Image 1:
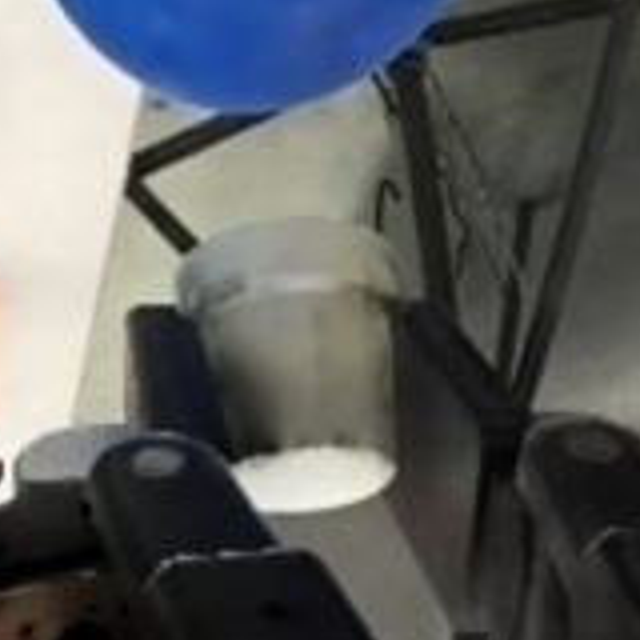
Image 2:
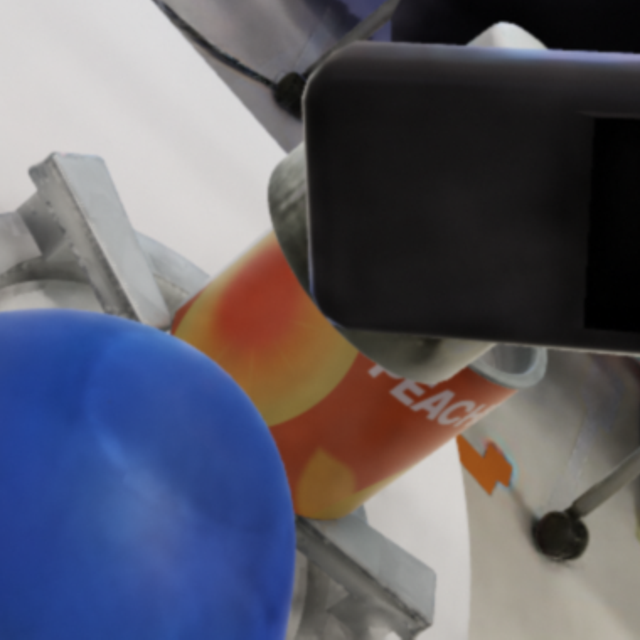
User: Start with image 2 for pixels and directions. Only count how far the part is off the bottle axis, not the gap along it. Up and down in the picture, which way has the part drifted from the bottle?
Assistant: Up
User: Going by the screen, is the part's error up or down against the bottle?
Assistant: The error is up on the screen.
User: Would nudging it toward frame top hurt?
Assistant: Yes
